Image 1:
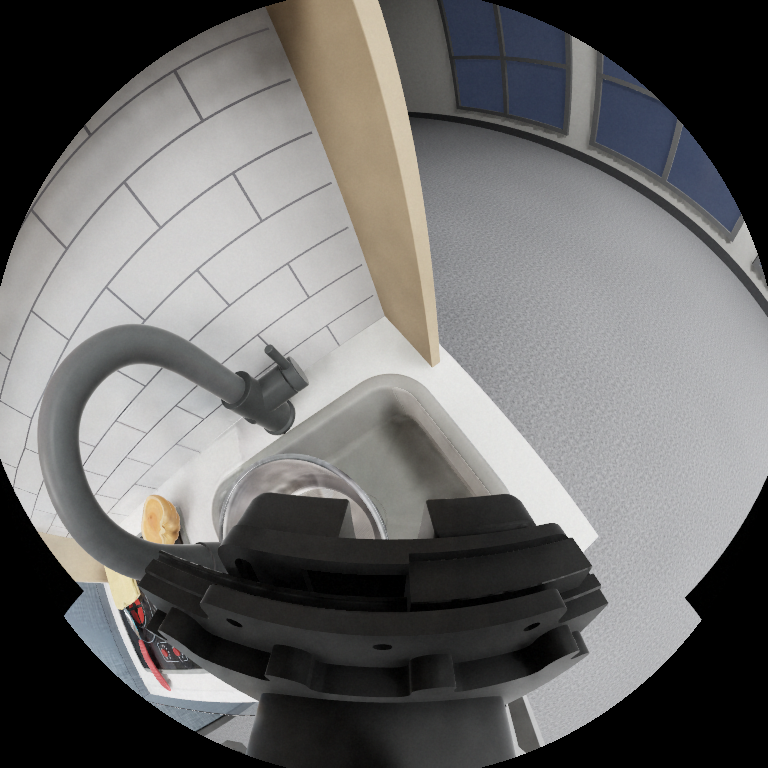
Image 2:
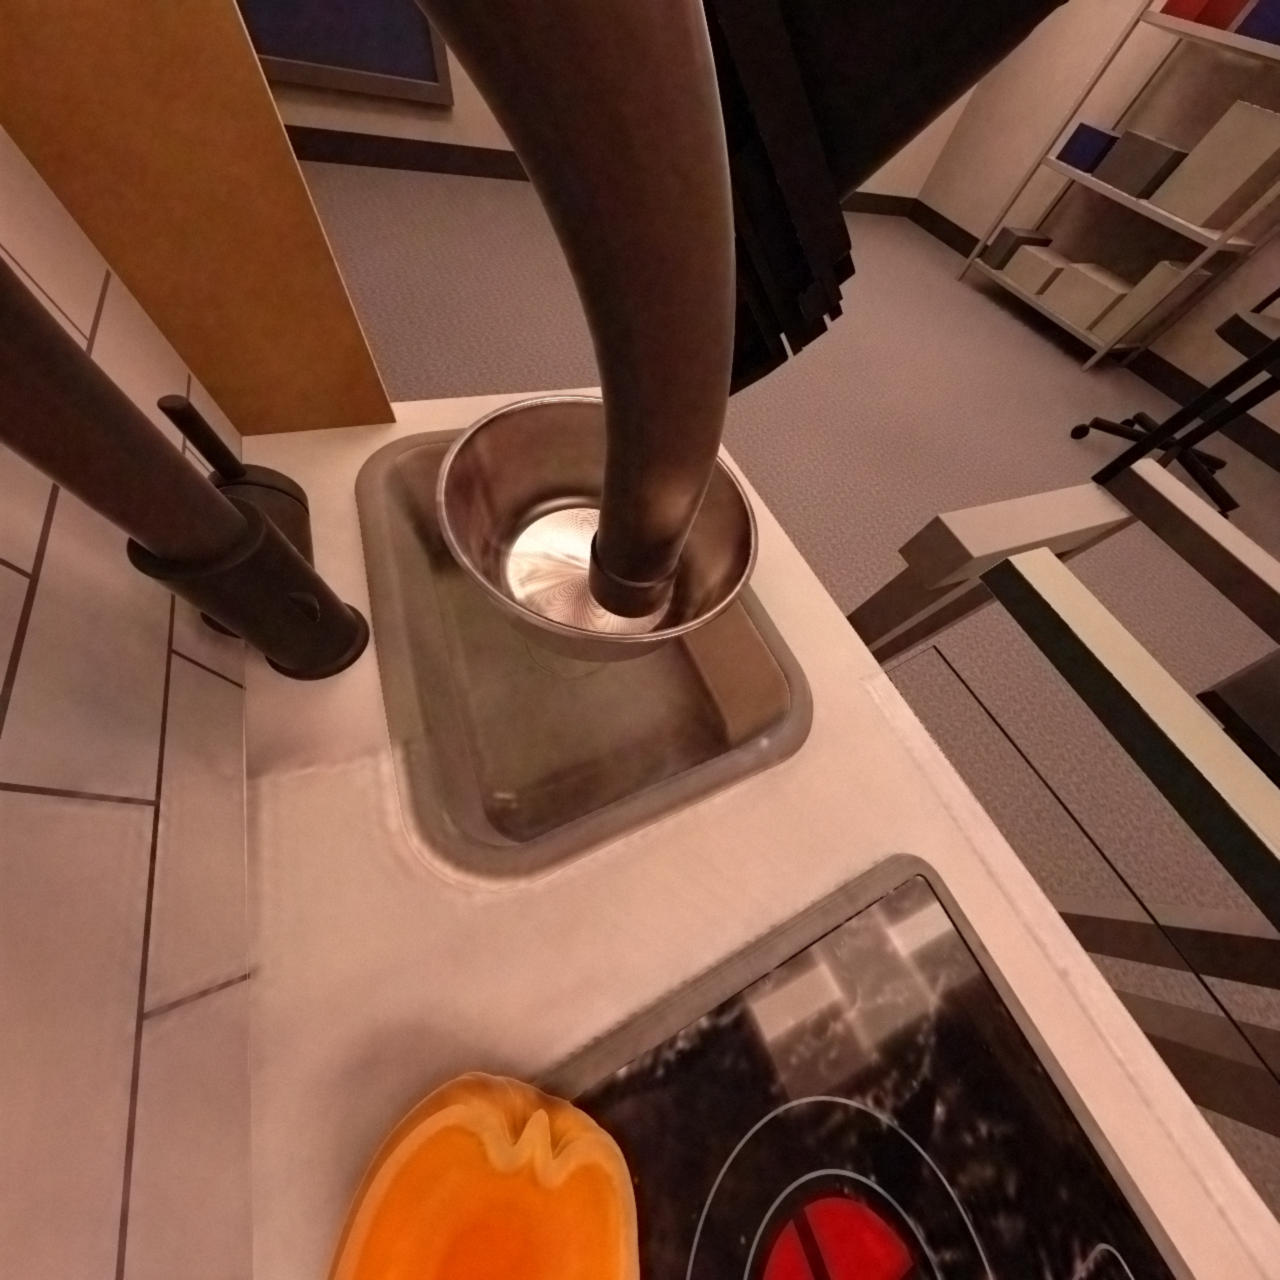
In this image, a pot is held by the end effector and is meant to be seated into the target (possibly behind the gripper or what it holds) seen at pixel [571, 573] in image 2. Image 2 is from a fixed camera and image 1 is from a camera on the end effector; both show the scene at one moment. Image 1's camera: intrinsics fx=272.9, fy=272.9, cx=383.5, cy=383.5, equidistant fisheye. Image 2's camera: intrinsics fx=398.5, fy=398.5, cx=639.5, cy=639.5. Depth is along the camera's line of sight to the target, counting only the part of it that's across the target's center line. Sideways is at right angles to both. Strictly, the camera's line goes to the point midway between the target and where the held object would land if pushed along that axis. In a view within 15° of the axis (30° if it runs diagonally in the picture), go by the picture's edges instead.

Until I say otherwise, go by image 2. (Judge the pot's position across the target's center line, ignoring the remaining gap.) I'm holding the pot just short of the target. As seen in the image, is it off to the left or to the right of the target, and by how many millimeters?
To the right, 11.3 mm
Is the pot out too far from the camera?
No
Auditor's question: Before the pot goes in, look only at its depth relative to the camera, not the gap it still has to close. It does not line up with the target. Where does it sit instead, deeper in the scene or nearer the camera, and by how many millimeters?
Nearer the camera, 5.1 mm
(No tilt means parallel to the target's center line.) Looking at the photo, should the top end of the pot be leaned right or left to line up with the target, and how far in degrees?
Left, 4°
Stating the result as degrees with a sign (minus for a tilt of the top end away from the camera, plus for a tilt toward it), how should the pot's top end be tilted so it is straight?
-2°
